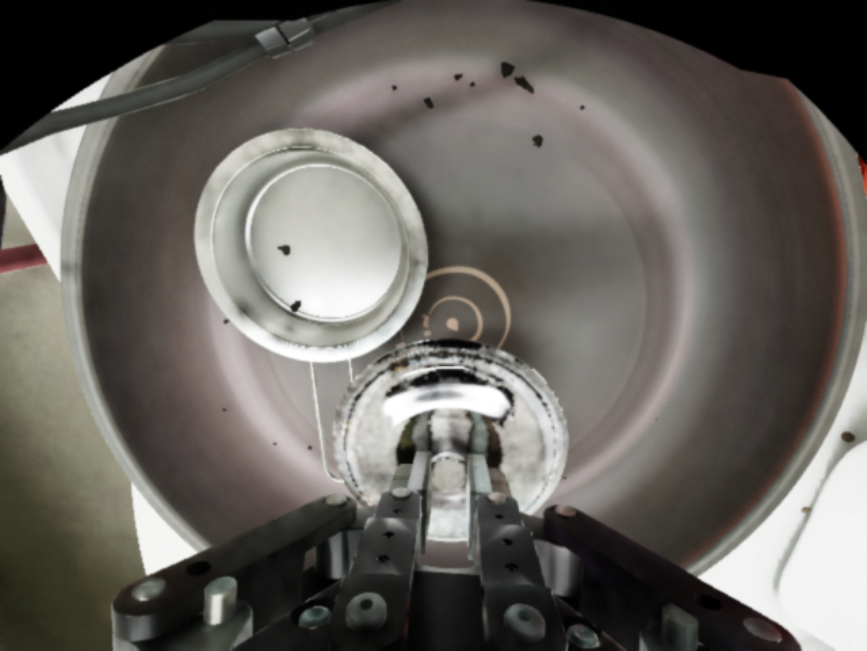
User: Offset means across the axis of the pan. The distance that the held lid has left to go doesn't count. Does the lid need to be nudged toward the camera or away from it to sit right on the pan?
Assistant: Toward it

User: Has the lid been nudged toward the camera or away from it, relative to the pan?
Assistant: Away from it

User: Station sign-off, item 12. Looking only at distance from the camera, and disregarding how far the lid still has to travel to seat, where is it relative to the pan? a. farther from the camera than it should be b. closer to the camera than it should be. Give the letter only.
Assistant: a
